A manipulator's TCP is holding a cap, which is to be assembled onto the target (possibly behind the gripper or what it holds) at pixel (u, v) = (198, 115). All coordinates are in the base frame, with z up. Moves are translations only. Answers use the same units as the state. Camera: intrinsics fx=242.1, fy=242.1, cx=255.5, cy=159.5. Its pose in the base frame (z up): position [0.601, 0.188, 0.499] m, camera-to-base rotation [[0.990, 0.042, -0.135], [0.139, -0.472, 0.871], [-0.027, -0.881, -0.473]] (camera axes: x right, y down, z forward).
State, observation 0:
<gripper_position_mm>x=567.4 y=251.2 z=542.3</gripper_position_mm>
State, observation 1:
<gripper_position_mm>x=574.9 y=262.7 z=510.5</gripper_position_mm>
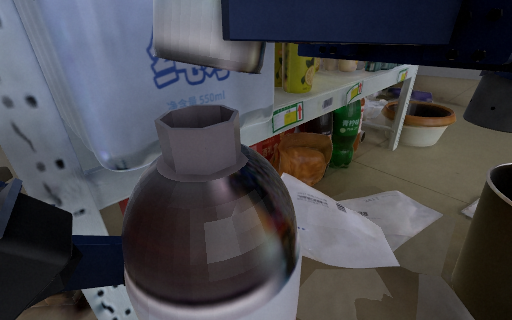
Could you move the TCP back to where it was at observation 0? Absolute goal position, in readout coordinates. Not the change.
x=567.4 y=251.2 z=542.3
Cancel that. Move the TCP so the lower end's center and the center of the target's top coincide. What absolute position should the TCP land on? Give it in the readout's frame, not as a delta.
x=570.4 y=258.9 z=495.8
